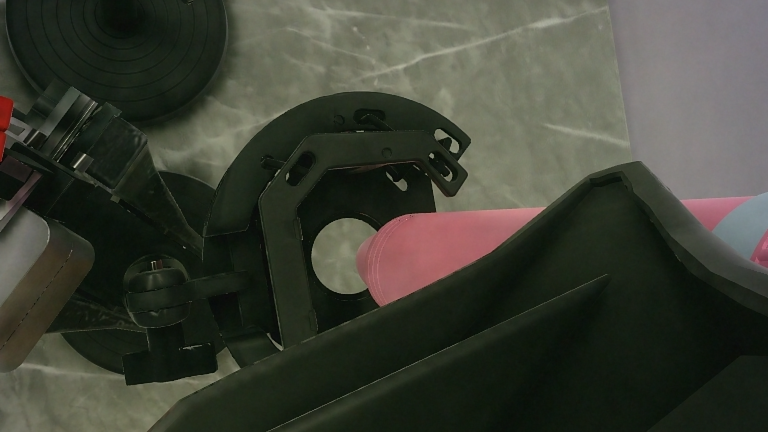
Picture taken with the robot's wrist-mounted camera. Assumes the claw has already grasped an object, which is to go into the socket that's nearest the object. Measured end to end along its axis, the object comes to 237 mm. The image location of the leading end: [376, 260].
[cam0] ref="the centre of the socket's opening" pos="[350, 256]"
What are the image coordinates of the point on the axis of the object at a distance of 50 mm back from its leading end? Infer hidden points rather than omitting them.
[432, 270]

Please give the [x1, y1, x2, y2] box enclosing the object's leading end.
[354, 236, 399, 284]

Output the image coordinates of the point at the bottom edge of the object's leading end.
[373, 284]

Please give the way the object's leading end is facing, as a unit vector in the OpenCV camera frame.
[-0.32, 0.00, 0.95]

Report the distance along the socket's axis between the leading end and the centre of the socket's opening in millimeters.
8.6 mm

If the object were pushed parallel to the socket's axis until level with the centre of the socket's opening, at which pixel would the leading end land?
[369, 259]

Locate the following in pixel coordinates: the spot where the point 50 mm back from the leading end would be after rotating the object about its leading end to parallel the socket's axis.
[429, 266]

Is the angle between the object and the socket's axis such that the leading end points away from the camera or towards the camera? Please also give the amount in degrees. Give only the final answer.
towards, 1°

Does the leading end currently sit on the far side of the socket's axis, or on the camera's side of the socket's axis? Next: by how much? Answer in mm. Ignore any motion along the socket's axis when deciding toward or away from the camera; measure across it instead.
far side, 7.3 mm

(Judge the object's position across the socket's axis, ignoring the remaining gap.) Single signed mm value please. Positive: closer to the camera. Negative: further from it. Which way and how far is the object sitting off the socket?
-7.3
